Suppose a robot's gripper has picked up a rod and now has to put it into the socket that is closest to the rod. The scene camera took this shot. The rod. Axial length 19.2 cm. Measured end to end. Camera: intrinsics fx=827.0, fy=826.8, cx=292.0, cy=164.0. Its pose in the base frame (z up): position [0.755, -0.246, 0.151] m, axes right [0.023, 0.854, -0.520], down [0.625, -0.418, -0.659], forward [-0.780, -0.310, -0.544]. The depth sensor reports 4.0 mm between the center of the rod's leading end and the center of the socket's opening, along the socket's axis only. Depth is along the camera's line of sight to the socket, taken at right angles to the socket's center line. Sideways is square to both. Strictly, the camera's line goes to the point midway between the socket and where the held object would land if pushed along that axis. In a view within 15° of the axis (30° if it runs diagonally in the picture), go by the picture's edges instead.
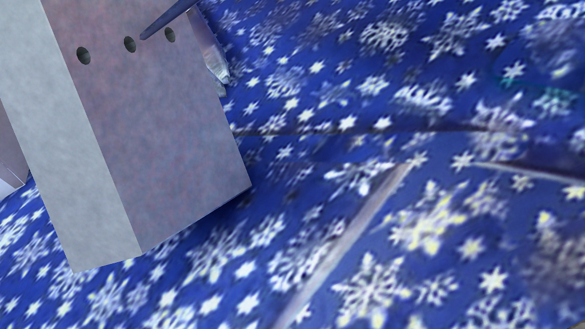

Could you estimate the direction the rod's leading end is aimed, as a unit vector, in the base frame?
[0.17, -0.98, -0.08]
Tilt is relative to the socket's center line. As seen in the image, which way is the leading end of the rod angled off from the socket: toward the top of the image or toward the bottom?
bottom
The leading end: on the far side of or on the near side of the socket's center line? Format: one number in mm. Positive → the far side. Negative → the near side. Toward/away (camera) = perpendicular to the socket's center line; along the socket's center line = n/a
-0.1
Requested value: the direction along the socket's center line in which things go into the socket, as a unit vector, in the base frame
[-0.25, -0.97, 0.00]
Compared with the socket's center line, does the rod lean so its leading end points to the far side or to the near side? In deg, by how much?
Near side, 20.1 degrees
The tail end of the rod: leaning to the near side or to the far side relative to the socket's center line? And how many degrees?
Far side, 20.1 degrees
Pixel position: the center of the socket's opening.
(130, 44)
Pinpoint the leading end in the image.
(139, 39)
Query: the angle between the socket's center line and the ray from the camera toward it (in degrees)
53.0 degrees
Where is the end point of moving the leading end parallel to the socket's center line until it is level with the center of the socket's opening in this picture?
(129, 43)
